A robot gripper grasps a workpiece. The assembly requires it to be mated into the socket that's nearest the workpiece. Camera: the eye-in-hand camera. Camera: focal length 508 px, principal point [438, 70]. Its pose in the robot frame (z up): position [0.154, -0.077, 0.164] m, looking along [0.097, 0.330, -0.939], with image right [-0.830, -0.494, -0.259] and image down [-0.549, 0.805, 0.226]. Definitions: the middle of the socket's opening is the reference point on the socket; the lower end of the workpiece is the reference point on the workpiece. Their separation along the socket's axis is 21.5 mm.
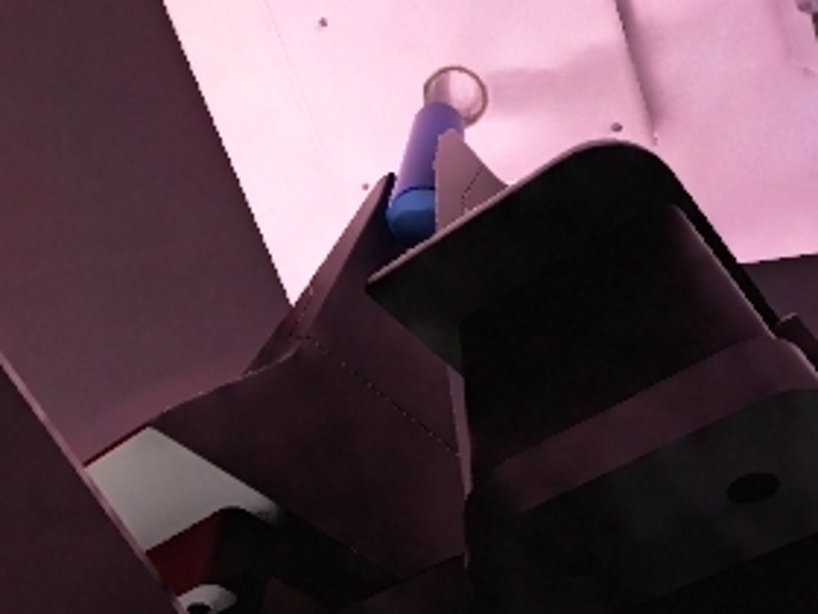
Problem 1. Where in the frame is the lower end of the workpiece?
[438, 126]
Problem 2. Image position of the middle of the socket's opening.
[455, 97]
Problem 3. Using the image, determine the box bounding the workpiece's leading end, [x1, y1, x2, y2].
[412, 101, 465, 150]
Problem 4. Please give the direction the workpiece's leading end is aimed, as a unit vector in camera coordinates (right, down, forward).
[0.06, -0.28, 0.96]
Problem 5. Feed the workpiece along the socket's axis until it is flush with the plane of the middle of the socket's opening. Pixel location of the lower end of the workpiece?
[455, 105]
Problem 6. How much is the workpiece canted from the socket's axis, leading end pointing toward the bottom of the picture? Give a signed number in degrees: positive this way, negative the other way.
-3.0
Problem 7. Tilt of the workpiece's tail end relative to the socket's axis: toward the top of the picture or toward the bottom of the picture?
down
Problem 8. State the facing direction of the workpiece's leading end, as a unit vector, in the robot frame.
[0.20, 0.06, -0.98]
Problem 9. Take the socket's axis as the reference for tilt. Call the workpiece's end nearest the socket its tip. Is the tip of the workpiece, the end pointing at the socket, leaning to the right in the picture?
No
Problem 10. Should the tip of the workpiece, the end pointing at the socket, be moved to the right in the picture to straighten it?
Yes
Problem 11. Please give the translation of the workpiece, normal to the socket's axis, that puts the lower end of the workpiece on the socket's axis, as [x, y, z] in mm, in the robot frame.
[1.4, -2.3, 0.0]
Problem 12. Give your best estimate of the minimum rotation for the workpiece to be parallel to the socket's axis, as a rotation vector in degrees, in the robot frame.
[-3, 11, 0]
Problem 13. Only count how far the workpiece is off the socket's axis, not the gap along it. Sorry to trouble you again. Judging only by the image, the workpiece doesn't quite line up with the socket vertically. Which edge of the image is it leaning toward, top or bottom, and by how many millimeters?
Bottom, 2.7 mm
